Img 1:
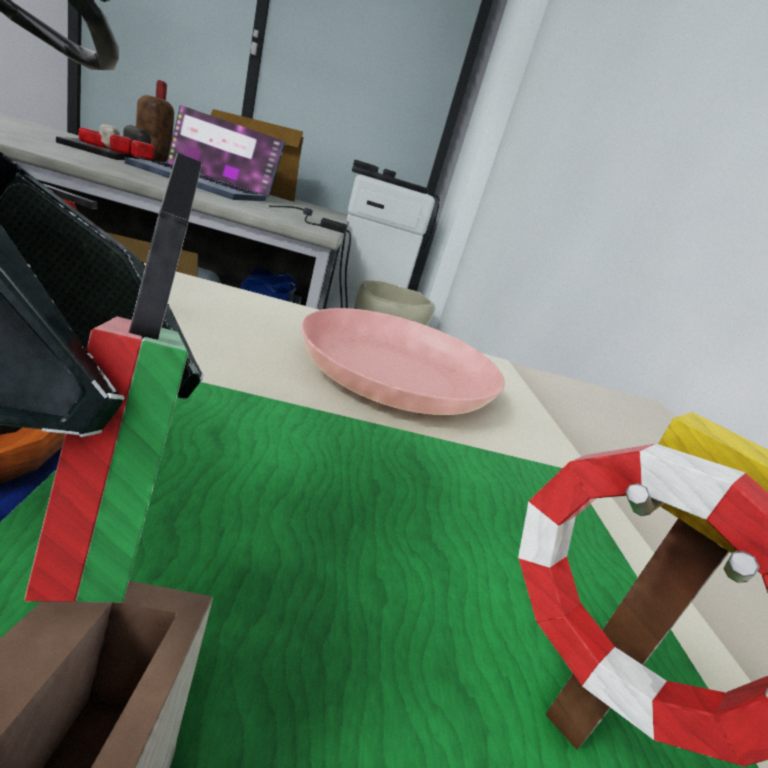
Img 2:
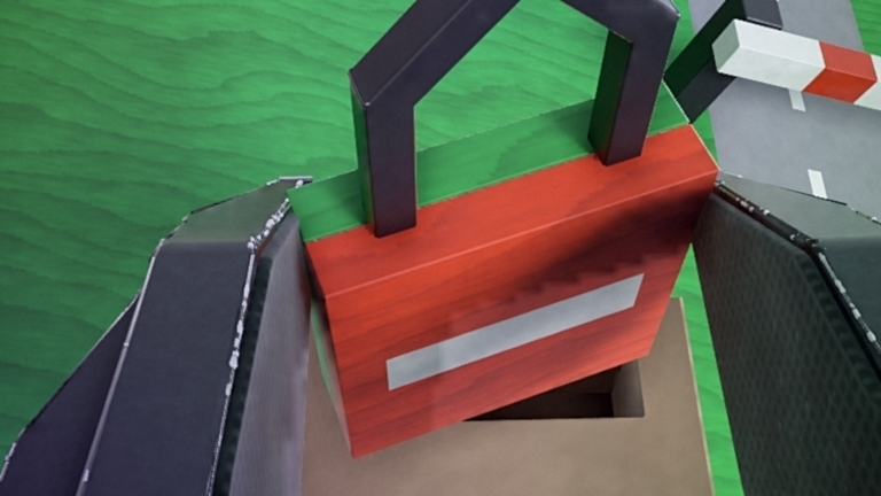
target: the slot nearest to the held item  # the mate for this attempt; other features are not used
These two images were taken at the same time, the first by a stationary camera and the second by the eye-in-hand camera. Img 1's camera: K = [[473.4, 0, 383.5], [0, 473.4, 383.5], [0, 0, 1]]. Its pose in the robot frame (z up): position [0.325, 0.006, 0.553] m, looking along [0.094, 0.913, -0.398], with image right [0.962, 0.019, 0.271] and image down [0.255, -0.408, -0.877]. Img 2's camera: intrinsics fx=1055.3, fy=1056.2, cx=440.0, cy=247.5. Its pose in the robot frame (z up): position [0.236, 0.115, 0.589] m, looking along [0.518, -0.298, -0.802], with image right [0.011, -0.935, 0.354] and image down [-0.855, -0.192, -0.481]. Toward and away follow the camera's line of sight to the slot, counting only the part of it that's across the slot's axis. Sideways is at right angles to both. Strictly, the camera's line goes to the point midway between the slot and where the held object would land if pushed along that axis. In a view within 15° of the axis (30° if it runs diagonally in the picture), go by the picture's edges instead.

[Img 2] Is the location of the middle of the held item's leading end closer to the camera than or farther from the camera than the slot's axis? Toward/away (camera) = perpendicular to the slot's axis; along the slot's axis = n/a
Closer
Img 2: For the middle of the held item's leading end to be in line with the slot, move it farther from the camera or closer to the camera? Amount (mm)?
8.0 mm farther
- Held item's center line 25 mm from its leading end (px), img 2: [497, 254]
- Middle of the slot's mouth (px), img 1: [101, 670]
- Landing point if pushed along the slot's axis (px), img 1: [65, 650]
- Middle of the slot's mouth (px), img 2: [500, 375]
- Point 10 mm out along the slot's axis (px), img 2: [504, 344]
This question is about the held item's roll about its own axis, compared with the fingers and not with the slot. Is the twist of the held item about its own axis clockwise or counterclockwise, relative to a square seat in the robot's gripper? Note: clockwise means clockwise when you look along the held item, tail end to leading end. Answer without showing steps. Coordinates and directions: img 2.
Counterclockwise
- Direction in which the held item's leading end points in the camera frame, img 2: [-0.01, 0.53, 0.85]
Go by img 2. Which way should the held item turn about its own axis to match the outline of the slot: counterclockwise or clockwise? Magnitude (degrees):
19 degrees clockwise
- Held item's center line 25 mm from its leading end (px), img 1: [127, 403]
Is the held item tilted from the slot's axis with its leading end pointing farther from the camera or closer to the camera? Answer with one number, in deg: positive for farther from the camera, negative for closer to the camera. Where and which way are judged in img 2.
-1
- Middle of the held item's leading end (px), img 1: [92, 540]
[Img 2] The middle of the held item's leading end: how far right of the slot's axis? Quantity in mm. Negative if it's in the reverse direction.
-2.0
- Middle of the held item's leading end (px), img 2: [486, 363]
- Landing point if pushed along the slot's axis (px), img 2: [479, 427]
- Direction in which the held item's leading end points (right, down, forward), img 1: [-0.27, 0.96, 0.05]
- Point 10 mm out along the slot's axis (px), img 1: [114, 616]
